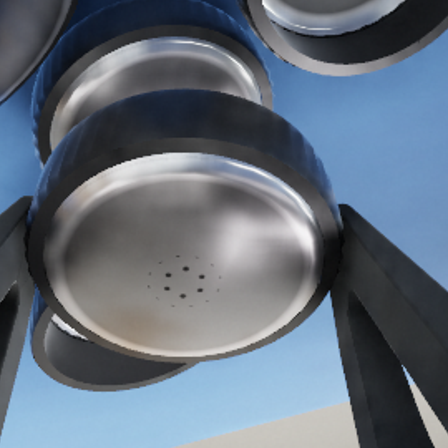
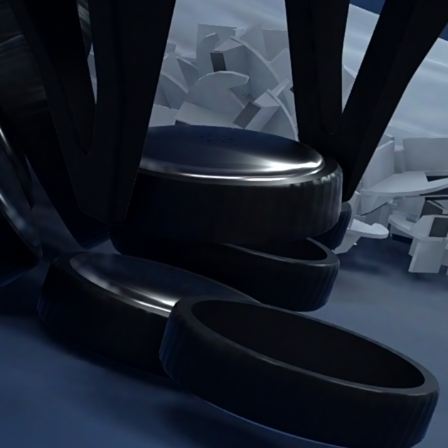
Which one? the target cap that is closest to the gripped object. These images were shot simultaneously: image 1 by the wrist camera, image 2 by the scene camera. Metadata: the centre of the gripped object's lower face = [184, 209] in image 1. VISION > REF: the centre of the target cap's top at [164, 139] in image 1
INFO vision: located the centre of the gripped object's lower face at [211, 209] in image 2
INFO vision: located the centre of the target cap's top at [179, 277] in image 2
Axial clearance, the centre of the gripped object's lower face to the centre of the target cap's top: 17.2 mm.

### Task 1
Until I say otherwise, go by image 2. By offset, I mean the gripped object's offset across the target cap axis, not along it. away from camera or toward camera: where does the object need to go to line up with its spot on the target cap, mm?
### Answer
away from camera, 2.2 mm
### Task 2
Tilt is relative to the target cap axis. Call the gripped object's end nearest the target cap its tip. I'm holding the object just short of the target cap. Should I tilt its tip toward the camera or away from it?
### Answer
Toward the camera.
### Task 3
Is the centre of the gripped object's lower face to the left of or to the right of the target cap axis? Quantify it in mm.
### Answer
2.3 mm right
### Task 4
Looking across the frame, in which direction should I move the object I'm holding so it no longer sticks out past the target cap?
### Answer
To the left.
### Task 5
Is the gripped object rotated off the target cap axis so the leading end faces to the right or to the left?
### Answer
right
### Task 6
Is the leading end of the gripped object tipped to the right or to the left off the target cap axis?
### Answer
right
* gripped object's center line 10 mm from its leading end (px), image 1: [184, 251]
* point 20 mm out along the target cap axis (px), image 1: [185, 209]
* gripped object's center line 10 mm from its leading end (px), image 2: [214, 166]
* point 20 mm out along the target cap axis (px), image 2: [205, 193]
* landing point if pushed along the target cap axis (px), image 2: [188, 282]
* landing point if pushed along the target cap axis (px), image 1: [166, 150]
